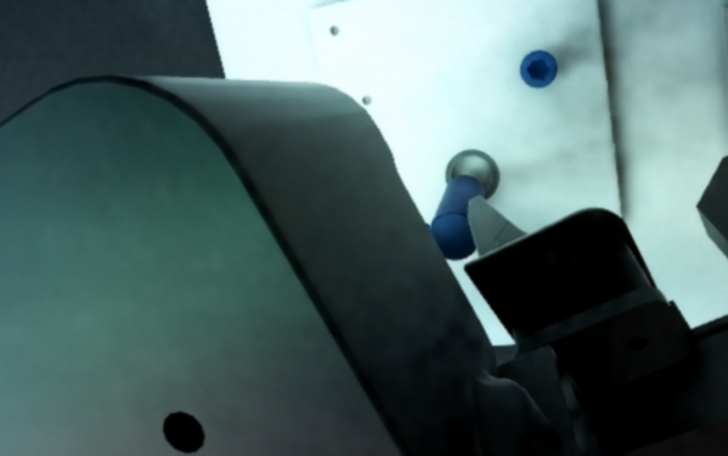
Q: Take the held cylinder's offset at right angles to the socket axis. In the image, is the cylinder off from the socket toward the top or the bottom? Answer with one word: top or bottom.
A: bottom
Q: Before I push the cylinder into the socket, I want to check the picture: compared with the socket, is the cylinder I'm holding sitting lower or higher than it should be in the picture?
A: lower
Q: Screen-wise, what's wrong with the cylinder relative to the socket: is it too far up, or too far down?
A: It's too far down on the screen.
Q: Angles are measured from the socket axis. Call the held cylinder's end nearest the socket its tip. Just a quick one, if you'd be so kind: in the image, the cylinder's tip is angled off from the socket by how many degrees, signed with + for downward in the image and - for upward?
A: -2°
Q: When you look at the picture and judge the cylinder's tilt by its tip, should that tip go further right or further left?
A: The tip should go further right.
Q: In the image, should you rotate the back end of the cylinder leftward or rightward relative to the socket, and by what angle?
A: Leftward, 4°
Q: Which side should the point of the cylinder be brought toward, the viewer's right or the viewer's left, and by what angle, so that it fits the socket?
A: The viewer's right, 4°
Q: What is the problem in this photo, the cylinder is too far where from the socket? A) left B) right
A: A
